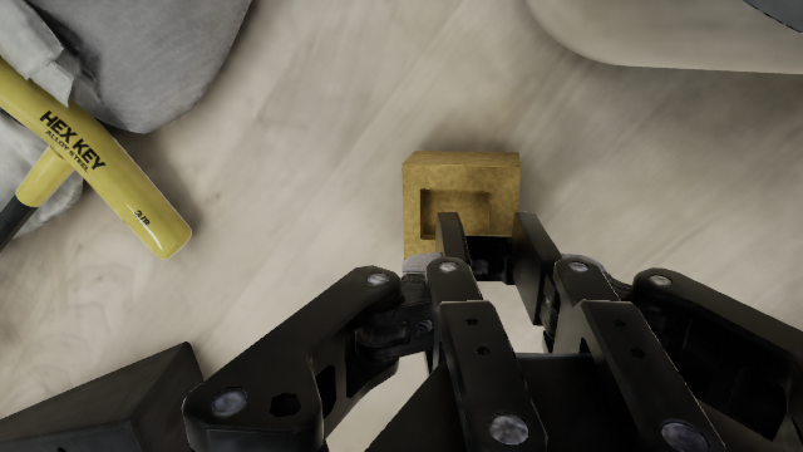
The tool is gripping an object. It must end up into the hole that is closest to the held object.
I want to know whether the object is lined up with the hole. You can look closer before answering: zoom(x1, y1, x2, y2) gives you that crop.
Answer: zoom(370, 140, 620, 390)
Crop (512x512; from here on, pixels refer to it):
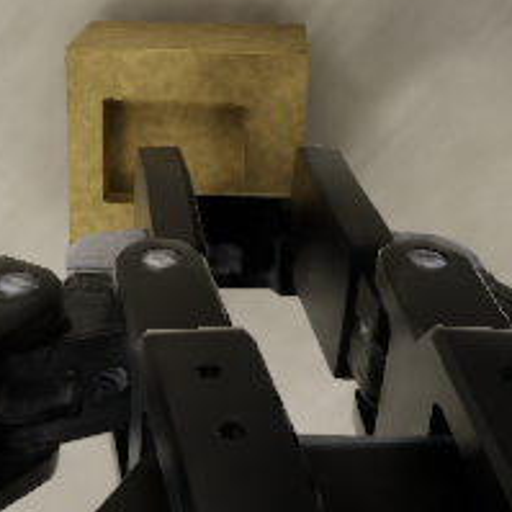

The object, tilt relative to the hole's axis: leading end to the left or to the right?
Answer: Left

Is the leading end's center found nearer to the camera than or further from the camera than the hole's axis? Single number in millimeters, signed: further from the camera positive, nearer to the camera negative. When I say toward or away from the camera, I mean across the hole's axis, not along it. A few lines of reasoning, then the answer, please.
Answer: Leading end at [225, 239], hole at [172, 154]
Gap along the axis ≈ 14.0 mm
Pushed straight in, it lands at [229, 211]
Its miss has a component of 43.6 px further from the camera
Scale that way ≈ 5.07 px/mm
Offset = 43.6 / 5.07 = 8.6 mm
=> 8.6

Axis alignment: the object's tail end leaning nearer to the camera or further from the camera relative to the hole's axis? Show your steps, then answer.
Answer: Leading end at [225, 239]
10 mm back along its center line: [236, 250]
If it were straight, that would be at [222, 262]
The difference has a component of 13.1 px nearer to the camera
At about 5.61 px/mm, that's 13.1 / 5.61 = 2.3 mm
Its tail end leans asin(2.3 / 10) = 13° that way, so its leading end points further from the camera
=> Nearer

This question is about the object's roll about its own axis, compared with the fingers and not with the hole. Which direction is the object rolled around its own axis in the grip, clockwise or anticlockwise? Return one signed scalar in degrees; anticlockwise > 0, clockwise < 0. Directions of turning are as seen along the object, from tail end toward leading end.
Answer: 0

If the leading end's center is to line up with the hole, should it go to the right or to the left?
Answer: Left

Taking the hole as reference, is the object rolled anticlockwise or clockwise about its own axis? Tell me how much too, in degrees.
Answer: Clockwise, 1°
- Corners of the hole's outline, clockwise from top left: [101, 98], [247, 102], [243, 210], [102, 203]
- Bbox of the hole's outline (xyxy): [101, 98, 247, 210]
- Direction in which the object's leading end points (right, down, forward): [-0.02, -0.12, 0.99]
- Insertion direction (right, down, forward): [0.20, -0.31, 0.93]
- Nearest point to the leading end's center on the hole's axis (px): [164, 178]
